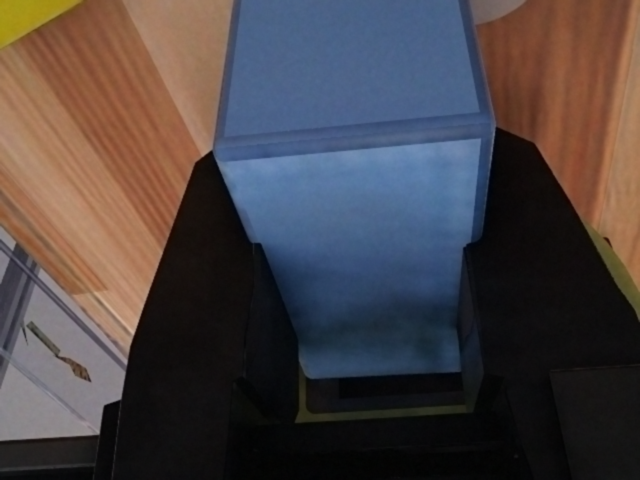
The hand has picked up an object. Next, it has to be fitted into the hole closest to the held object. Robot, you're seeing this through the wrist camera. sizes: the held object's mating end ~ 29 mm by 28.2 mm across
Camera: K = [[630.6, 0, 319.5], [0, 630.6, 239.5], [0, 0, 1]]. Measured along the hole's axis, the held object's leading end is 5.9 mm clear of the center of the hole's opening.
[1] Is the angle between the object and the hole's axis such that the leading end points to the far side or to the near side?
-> far side

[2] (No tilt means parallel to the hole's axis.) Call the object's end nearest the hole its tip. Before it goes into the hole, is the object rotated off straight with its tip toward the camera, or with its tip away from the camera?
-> It's rotated with its tip away from the camera.

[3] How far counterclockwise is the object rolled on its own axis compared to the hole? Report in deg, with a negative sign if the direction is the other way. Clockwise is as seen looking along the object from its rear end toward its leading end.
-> -1

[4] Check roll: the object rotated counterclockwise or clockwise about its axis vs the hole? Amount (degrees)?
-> clockwise, 1 deg

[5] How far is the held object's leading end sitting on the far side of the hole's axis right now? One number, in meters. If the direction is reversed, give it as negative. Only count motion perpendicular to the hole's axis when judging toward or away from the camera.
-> 0.0000

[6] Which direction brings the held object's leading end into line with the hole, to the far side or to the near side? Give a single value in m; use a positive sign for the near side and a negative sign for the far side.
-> 0.0000

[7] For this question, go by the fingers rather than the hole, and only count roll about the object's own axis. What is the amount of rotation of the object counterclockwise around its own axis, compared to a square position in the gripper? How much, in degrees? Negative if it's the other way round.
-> -1

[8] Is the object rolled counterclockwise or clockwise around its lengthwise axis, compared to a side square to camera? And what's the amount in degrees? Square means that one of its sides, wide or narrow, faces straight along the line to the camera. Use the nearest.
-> clockwise, 3 deg

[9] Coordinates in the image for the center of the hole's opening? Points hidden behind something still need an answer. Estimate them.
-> x=395, y=321

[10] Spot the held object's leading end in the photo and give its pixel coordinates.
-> x=380, y=305

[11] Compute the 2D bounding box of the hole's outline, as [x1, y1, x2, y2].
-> [318, 251, 487, 400]

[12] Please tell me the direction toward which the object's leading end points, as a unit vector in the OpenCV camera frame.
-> [0.14, 0.57, 0.81]

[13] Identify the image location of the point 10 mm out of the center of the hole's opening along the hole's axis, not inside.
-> x=393, y=292

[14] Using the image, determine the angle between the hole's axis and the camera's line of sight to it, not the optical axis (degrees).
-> 31 deg

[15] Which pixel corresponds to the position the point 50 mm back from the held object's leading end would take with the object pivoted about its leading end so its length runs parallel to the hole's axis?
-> x=357, y=91

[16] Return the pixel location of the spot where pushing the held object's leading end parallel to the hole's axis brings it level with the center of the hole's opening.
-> x=382, y=322
